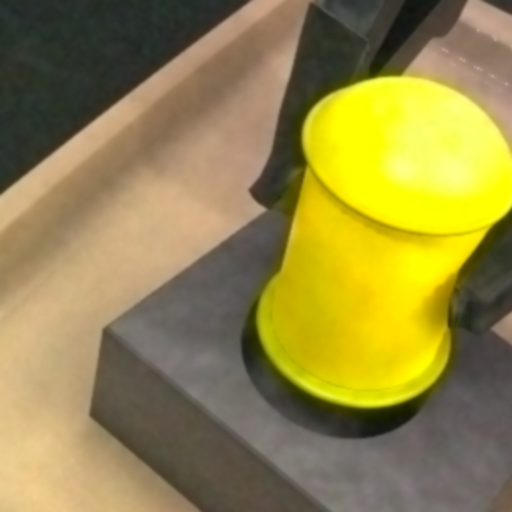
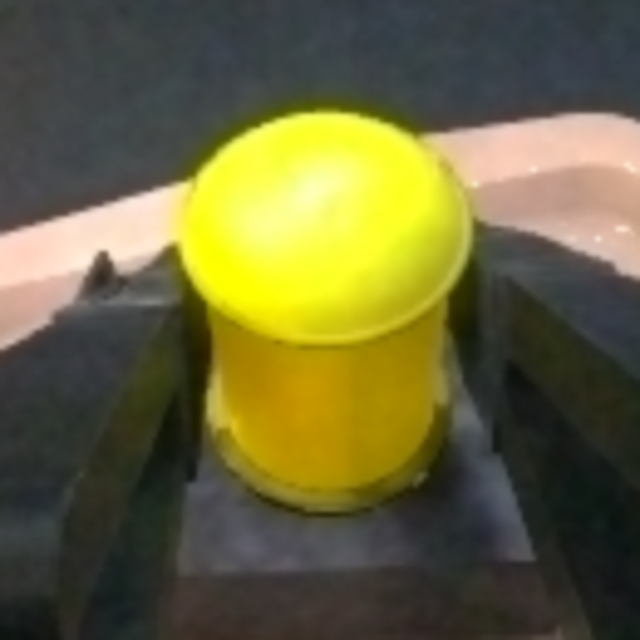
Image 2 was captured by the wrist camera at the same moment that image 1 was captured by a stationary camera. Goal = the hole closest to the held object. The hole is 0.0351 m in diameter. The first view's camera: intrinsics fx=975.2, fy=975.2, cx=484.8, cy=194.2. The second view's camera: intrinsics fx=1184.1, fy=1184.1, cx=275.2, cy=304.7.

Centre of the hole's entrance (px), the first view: [341, 349]
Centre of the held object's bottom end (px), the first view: [354, 327]
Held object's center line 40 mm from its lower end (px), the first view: [412, 157]
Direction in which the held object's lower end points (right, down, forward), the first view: [-0.30, 0.72, 0.63]
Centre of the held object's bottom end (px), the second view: [329, 402]
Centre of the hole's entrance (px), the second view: [331, 406]
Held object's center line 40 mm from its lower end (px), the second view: [324, 226]
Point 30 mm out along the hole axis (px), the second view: [309, 283]
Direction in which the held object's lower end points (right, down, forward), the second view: [0.05, 0.57, 0.82]
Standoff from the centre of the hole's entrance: 4.5 mm
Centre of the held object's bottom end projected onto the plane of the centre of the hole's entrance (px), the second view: [332, 418]
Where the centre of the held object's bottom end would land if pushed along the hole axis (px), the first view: [348, 342]

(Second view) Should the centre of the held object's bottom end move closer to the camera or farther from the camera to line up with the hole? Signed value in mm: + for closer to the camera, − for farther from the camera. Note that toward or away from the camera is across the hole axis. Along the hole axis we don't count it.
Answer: -2.0

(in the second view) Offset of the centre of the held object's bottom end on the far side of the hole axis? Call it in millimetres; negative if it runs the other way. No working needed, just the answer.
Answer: -2.0

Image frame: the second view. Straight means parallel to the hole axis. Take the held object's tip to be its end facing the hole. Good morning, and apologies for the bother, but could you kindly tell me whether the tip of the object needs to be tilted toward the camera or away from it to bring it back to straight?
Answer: Toward

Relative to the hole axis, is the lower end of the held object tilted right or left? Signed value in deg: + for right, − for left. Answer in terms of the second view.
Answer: -4

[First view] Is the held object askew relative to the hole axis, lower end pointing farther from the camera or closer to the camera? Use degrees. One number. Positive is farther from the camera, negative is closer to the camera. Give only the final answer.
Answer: -3
